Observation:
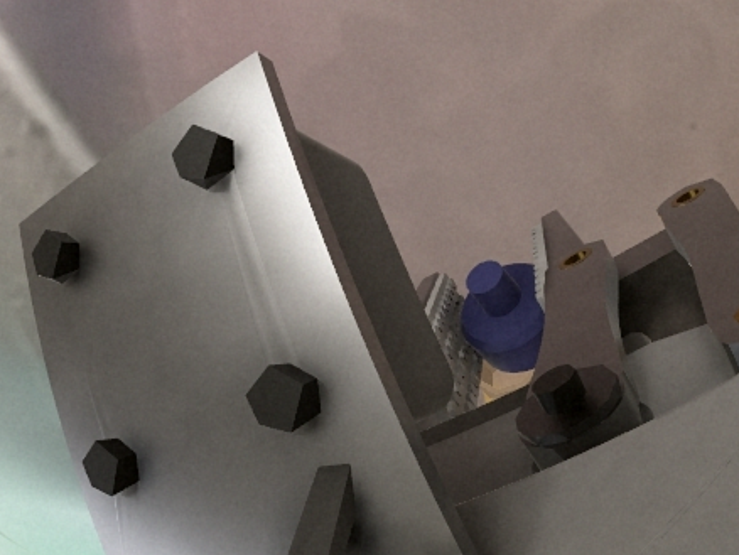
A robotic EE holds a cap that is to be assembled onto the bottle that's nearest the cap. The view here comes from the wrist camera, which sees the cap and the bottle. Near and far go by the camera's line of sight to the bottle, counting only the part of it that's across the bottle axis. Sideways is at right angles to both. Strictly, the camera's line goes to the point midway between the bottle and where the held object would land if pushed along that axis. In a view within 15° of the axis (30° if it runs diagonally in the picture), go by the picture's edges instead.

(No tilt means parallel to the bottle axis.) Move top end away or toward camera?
away
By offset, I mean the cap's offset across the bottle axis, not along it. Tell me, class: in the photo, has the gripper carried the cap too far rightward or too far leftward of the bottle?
It has carried it too far rightward.
